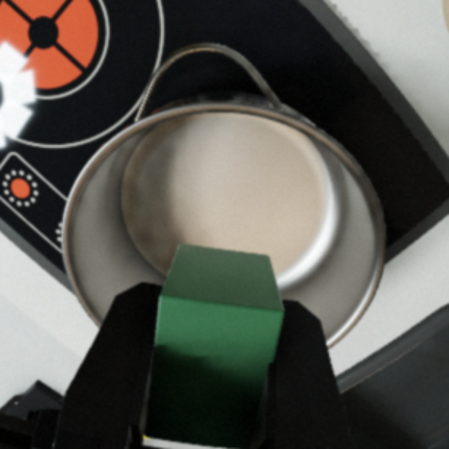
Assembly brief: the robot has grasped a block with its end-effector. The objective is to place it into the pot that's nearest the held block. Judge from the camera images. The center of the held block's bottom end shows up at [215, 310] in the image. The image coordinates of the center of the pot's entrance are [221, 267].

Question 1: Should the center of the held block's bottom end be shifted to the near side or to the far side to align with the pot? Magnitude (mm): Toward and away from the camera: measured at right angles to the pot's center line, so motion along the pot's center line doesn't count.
8 mm to the far side
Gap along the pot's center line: 35 mm
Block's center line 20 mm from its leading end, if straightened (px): [210, 359]
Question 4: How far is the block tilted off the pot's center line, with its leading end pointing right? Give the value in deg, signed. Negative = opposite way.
-1
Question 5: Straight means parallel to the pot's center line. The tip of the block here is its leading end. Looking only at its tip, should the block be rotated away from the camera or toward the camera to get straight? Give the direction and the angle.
Toward the camera, 14°
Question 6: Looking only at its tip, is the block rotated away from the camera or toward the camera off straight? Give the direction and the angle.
Away from the camera, 14°
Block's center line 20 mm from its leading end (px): [212, 343]
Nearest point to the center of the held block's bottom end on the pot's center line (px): [215, 332]
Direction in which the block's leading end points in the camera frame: [0.10, -0.18, 0.98]
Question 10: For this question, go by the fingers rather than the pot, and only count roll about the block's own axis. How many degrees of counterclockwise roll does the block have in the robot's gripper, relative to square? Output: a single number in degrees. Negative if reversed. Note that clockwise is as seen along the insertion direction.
0
